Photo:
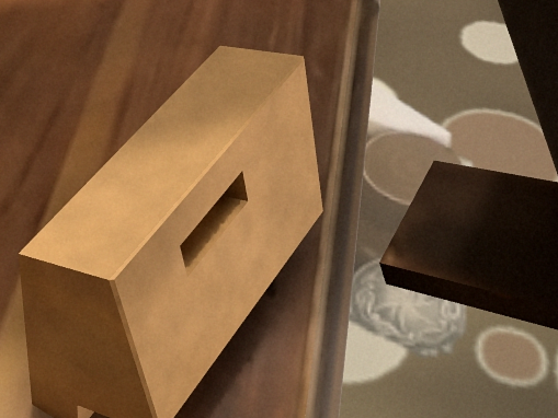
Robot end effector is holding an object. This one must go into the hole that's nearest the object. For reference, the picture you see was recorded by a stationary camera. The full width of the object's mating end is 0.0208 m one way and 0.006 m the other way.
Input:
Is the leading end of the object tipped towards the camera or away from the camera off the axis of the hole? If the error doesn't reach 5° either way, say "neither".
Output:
neither
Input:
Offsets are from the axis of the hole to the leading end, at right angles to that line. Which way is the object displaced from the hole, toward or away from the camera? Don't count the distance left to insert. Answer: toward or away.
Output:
toward
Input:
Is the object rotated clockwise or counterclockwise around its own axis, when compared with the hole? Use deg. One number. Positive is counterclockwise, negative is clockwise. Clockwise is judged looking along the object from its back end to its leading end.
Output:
15
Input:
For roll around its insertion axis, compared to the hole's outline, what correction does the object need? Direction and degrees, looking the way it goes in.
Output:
Clockwise 15°
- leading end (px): (408, 221)
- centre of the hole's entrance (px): (215, 222)
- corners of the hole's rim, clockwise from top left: (242, 170), (248, 201), (187, 277), (179, 245)
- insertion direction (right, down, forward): [-0.82, -0.22, 0.53]
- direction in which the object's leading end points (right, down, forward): [-0.80, -0.23, 0.55]
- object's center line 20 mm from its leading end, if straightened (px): (538, 248)
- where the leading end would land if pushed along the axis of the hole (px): (222, 182)
